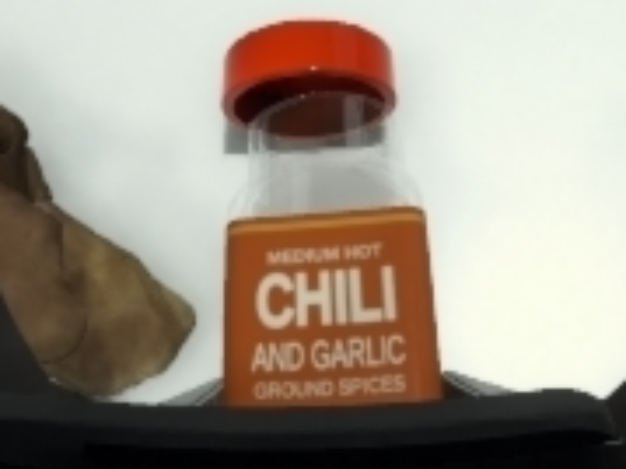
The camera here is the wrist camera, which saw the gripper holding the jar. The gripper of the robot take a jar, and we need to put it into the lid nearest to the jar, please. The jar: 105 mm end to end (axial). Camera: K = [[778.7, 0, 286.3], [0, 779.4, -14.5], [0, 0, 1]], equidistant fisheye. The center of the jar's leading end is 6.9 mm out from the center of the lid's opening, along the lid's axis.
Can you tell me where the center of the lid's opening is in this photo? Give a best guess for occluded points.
(309,107)
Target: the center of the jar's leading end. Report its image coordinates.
(325,133)
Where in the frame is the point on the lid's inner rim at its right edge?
(386,104)
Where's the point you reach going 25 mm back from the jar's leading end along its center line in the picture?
(329,226)
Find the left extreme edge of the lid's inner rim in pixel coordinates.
(232,109)
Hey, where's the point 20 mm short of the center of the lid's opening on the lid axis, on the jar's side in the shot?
(311,183)
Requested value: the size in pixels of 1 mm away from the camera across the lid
1.6
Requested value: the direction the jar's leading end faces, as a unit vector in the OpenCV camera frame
[-0.01, -0.76, 0.65]
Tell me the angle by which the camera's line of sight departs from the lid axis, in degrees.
67 degrees
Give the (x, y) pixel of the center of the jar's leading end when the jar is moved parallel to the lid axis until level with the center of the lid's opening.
(324,107)
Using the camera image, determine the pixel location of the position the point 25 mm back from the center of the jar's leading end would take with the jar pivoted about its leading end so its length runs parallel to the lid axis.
(328,231)
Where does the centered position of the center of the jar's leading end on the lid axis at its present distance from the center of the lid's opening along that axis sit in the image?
(309,133)
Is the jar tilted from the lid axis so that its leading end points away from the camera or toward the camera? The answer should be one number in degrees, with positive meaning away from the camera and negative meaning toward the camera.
9
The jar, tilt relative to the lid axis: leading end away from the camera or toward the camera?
away
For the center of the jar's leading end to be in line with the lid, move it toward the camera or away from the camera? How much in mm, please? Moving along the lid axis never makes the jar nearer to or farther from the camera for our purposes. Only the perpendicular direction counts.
Unclear from this view: somewhere between 2.0 mm toward and 8.0 mm away. I'd look again from closer, or from another side.
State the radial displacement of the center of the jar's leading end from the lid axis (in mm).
3.9 mm
